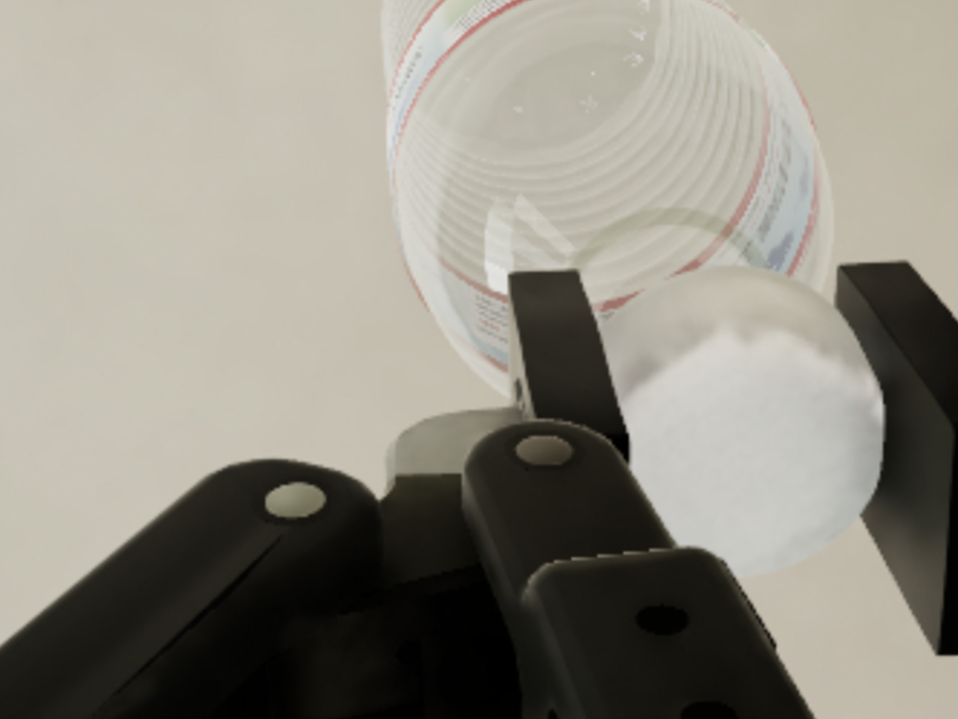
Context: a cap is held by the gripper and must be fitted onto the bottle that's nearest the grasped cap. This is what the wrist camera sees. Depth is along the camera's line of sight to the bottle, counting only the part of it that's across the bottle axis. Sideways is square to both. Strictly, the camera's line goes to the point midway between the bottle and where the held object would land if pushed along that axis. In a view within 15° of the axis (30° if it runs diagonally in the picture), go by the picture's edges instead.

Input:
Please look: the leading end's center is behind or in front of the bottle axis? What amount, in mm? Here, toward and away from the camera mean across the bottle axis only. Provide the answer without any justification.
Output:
In front, 9.6 mm

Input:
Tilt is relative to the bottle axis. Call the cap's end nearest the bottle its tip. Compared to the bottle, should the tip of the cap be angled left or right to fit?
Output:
Left.

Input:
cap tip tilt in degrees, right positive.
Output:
3

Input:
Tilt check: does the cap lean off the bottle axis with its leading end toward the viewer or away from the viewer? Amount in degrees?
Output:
Toward, 3°

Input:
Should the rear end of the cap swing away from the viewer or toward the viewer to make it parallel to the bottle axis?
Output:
Toward
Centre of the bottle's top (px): (682, 350)
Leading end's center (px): (718, 396)
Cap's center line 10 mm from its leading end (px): (739, 450)
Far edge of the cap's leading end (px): (772, 507)
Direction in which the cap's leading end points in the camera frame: [-0.06, -0.39, 0.92]
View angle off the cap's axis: 32°
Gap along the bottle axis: 31.8 mm
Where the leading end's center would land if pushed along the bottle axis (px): (659, 277)
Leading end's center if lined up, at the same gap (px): (744, 480)
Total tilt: 4°
